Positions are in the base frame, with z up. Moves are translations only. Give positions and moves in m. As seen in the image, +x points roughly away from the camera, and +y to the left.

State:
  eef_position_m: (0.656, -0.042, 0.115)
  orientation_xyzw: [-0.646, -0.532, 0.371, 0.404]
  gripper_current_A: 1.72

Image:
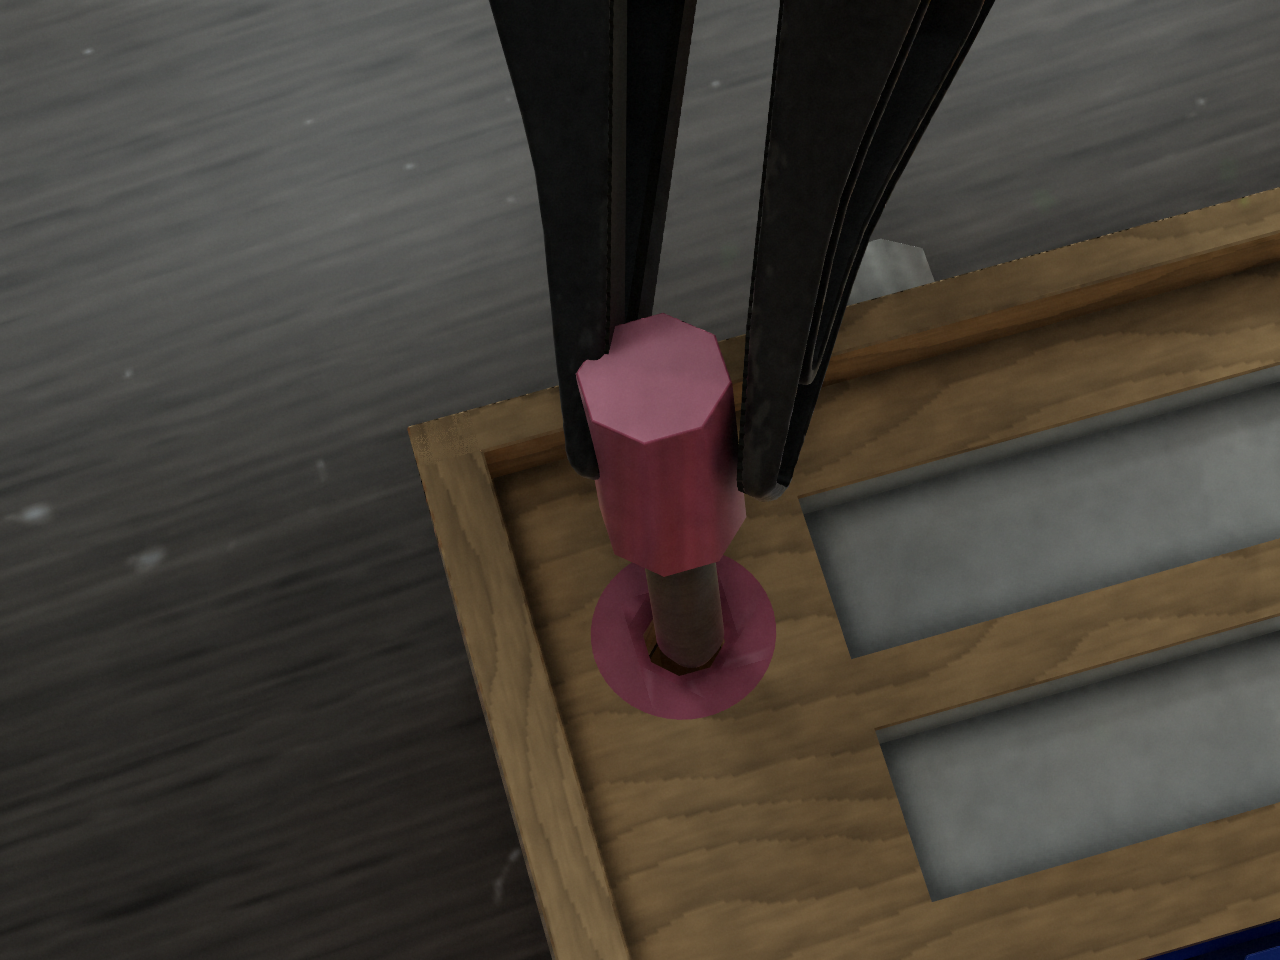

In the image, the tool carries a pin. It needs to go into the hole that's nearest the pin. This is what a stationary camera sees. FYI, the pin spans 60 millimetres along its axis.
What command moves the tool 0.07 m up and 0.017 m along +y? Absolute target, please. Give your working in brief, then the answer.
Now at (0.656, -0.042, 0.115)
Move by (0.000, 0.017, 0.070)
x: 0.656 + 0.000 = 0.656
y: -0.042 + 0.017 = -0.025
z: 0.115 + 0.070 = 0.185
So: (0.656, -0.025, 0.185)
